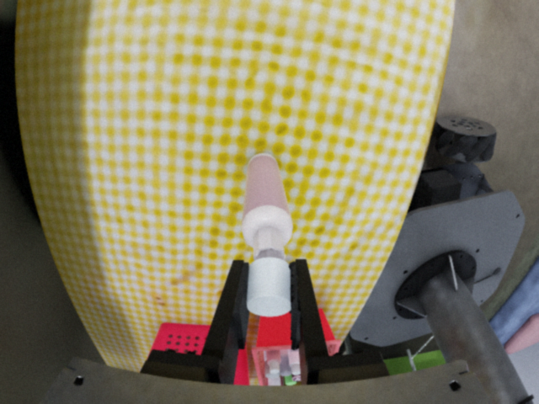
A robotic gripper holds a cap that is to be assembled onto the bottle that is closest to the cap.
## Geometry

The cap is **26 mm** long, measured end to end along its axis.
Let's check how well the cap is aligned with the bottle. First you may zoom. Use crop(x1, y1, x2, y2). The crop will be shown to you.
crop(220, 220, 320, 320)
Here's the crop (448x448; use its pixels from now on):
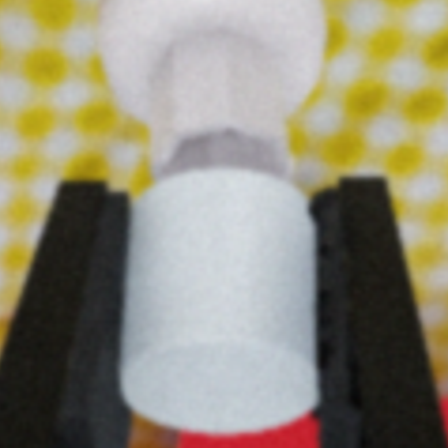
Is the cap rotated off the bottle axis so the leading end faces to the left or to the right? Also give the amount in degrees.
Right, 4°
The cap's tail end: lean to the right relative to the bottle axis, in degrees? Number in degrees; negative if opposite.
-4
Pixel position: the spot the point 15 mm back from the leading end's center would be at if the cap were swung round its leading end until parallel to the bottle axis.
(228, 305)
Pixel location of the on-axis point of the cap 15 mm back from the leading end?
(222, 318)
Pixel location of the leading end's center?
(223, 223)
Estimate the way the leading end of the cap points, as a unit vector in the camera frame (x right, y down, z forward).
[0.01, -0.65, 0.76]
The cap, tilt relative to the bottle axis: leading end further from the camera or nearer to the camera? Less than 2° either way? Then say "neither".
Nearer
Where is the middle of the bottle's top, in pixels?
(222, 174)
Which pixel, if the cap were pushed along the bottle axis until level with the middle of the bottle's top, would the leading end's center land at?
(220, 173)
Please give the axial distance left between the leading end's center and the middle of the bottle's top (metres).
0.0102 m
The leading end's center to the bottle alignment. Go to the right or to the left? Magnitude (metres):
Right, 0.0003 m
